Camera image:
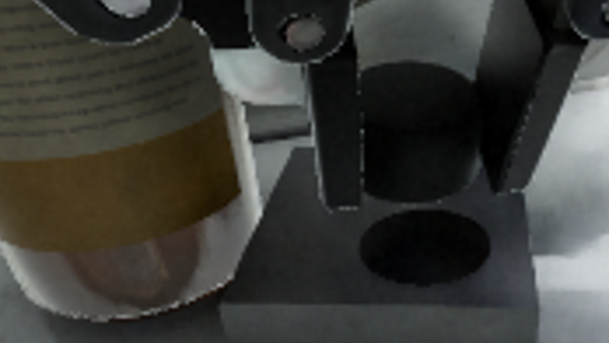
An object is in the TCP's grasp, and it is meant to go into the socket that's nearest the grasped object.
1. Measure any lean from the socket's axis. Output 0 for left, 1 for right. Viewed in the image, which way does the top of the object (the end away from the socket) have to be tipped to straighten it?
0
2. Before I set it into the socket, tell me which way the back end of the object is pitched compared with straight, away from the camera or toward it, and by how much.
Toward the camera by 8.6°
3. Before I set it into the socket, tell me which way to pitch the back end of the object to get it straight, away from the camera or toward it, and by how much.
Away from the camera by 8.6°
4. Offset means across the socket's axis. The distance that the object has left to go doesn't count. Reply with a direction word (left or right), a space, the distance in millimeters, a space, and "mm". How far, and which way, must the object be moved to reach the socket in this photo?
right 2.6 mm
